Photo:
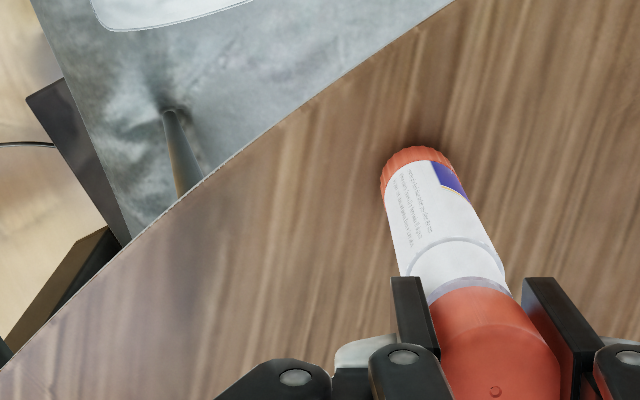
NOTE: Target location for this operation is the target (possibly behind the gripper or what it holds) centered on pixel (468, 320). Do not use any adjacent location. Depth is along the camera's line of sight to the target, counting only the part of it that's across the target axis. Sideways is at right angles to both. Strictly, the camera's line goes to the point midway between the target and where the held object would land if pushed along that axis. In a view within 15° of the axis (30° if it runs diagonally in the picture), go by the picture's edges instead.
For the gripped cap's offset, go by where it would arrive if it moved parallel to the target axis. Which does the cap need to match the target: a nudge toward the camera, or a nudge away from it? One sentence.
It needs a nudge toward the camera.
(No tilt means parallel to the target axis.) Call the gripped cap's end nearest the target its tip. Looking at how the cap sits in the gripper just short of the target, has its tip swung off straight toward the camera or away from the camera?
Its tip has swung 11° away from the camera.
